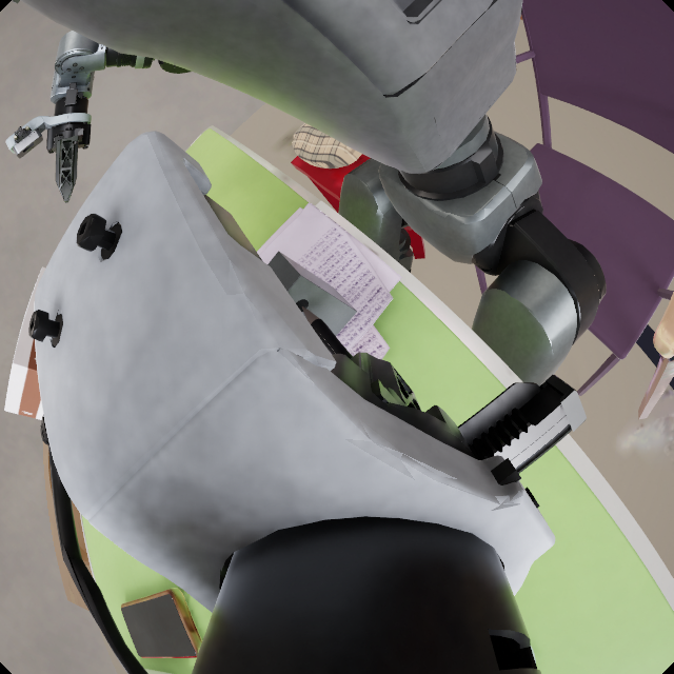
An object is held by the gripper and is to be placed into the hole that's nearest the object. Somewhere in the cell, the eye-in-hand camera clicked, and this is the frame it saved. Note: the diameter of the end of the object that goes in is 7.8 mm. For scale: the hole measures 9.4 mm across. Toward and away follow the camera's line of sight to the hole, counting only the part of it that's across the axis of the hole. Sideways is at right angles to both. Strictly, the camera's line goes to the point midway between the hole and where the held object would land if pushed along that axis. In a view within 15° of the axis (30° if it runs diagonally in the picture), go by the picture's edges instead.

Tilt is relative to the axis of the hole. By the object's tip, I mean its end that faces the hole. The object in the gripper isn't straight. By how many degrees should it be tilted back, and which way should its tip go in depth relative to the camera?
3°, tip away from the camera

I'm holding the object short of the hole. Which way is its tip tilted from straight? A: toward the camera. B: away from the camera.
A

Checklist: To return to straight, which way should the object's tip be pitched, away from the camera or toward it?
The tip should be pitched 3° away from the camera.
